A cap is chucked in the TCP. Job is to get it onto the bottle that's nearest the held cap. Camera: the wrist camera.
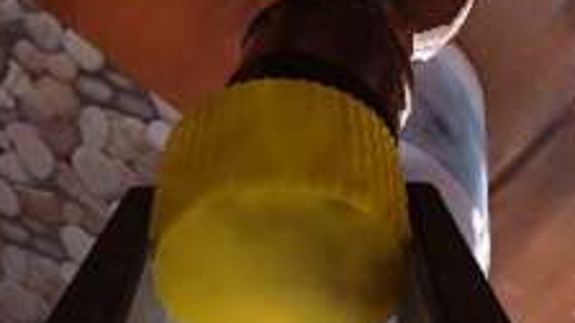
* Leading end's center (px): [280, 168]
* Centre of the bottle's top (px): [304, 135]
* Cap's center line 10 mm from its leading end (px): [279, 244]
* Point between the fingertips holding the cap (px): [280, 213]
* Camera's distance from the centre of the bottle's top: 10.7 cm
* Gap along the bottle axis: 0.53 cm
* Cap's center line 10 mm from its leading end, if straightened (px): [258, 231]
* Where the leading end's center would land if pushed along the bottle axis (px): [290, 140]

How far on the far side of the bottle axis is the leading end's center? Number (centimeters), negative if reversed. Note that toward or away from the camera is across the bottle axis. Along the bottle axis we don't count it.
+0.18

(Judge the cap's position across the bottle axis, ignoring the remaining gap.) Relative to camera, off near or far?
Far

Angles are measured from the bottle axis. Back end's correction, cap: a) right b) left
b

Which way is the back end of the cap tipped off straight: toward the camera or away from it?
The back end is tipped away from the camera.
